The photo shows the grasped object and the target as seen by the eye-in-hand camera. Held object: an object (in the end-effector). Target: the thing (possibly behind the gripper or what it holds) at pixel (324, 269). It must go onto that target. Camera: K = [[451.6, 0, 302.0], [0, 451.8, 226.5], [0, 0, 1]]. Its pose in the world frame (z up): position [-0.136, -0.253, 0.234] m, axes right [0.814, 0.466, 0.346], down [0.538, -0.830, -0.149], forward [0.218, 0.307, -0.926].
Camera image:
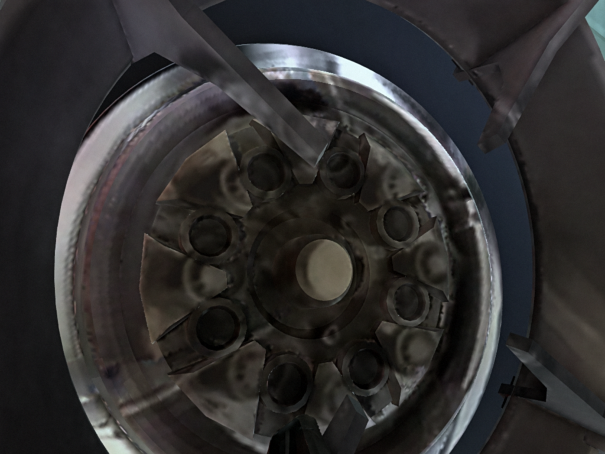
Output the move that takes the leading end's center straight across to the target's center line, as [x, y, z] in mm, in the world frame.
[0.0, -3.2, 0.0]
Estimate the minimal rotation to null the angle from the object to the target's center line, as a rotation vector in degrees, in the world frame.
[0, -9, 0]
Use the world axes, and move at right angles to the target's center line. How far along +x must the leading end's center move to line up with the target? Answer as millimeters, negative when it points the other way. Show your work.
Move down in the image ≈ 2.4 mm, along [0.64, -0.76, 0.00]
Move farther from the camera ≈ -2.1 mm, along [0.76, 0.64, 0.00]
x: 2.4 × 0.64 + -2.1 × 0.76 = -0.1 mm
Final answer: -0.1
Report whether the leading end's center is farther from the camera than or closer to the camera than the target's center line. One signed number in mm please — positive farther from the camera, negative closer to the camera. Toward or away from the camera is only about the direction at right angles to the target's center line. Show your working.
Leading end at x=347, y=259, target at x=324, y=269
Gap along the axis ≈ 19.0 mm
Pushed straight on, it lands at x=327, y=263
Its miss has a component of 4.5 px farther from the camera
Scale that way ≈ 2.15 px/mm
Offset = 4.5 / 2.15 = 2.1 mm
Final answer: 2.1
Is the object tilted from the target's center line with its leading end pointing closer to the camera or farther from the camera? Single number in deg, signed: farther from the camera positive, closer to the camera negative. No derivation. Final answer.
-7
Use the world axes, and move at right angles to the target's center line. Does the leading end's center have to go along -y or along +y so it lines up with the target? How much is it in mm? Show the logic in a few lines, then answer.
Move down in the image ≈ 2.4 mm, along [0.64, -0.76, 0.00]
Move farther from the camera ≈ -2.1 mm, along [0.76, 0.64, 0.00]
y: 2.4 × -0.76 + -2.1 × 0.64 = -3.2 mm
Final answer: 3.2 mm -y
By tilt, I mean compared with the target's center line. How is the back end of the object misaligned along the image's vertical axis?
Tilted down
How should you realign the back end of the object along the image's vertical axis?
Tilt it up
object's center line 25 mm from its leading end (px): x=388, y=259
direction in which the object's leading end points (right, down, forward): [-0.48, 0.06, 0.88]
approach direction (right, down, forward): [-0.35, 0.15, 0.93]
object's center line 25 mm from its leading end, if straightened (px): x=379, y=253
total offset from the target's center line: 3.2 mm
